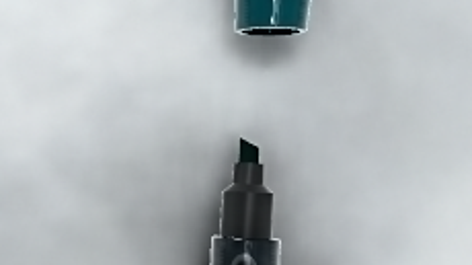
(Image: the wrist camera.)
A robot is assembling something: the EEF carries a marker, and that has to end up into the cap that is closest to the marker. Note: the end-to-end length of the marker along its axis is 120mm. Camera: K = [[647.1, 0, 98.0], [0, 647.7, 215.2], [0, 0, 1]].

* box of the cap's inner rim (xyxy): [240, 27, 300, 35]
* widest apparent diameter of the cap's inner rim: 60 px
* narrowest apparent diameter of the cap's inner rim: 7 px
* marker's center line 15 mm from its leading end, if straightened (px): (242, 199)
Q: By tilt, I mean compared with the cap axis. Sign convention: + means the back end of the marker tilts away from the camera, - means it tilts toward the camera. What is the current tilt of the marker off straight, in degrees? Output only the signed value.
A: -8
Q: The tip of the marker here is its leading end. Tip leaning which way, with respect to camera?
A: Away from the camera.
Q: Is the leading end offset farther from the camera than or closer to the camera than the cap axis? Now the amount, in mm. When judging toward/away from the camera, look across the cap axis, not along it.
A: Can't tell exactly from this view: probably between 10 mm closer and 6 mm farther. I'd look again from closer, or from another side.
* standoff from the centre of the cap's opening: 25 mm
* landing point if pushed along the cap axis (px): (252, 32)
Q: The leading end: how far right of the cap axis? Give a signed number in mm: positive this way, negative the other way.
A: -4
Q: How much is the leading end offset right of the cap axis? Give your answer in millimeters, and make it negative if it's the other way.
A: -4
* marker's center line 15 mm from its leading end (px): (243, 200)
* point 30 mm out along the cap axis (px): (262, 159)
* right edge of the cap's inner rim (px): (300, 31)
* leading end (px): (246, 138)
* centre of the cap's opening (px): (270, 31)
